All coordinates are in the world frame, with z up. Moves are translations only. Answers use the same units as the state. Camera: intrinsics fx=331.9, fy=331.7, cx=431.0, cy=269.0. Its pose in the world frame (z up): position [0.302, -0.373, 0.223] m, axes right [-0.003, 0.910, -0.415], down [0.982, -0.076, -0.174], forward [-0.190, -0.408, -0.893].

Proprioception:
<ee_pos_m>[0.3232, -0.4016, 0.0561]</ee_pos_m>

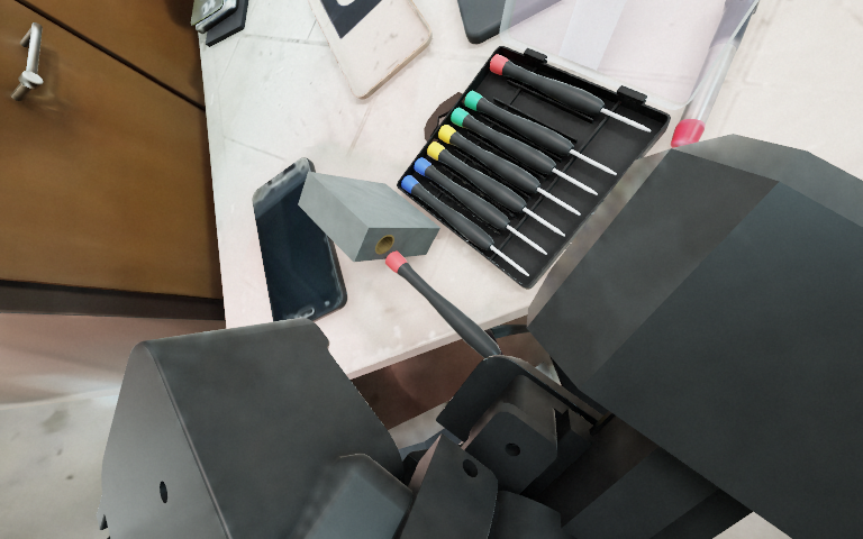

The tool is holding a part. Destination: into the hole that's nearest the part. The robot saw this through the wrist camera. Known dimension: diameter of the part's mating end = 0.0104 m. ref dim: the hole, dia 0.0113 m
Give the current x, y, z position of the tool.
[0.3232, -0.4016, 0.0561]

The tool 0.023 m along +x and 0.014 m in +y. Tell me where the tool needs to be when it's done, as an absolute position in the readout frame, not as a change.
[0.3462, -0.3876, 0.0561]

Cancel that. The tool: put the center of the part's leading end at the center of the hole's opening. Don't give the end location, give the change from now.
[-0.0058, 0.0005, 0.0081]
